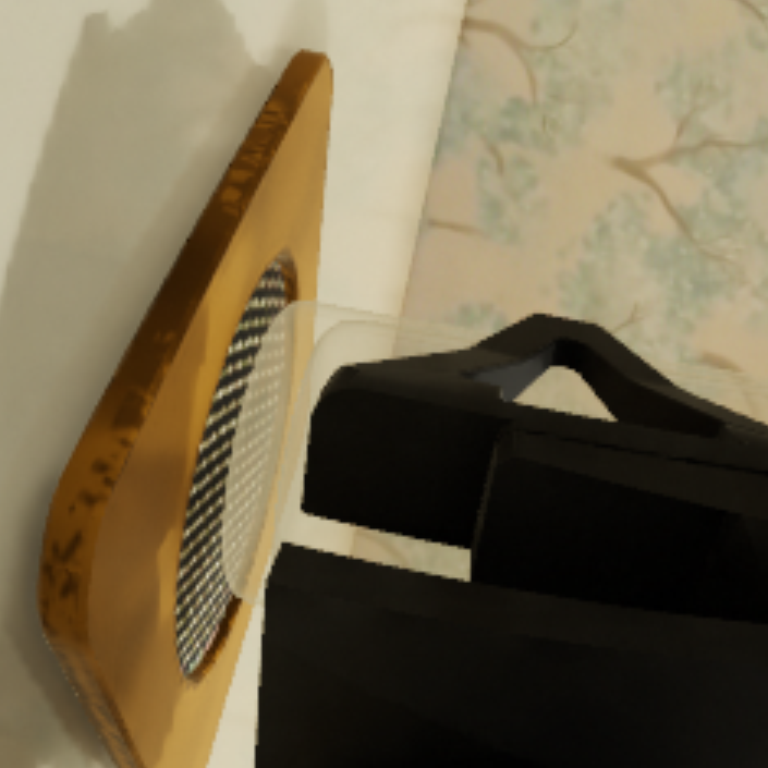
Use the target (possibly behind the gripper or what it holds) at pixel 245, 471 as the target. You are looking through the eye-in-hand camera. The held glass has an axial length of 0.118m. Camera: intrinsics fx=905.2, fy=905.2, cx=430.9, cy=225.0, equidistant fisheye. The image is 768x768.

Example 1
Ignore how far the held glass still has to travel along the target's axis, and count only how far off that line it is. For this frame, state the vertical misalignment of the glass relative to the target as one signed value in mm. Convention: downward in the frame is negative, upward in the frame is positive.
+6 mm
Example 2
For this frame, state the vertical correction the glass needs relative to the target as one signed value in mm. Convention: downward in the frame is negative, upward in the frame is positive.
-6 mm
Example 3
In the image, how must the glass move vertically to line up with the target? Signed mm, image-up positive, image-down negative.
-6 mm
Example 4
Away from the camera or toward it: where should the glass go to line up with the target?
Away from it
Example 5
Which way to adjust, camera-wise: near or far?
Far.
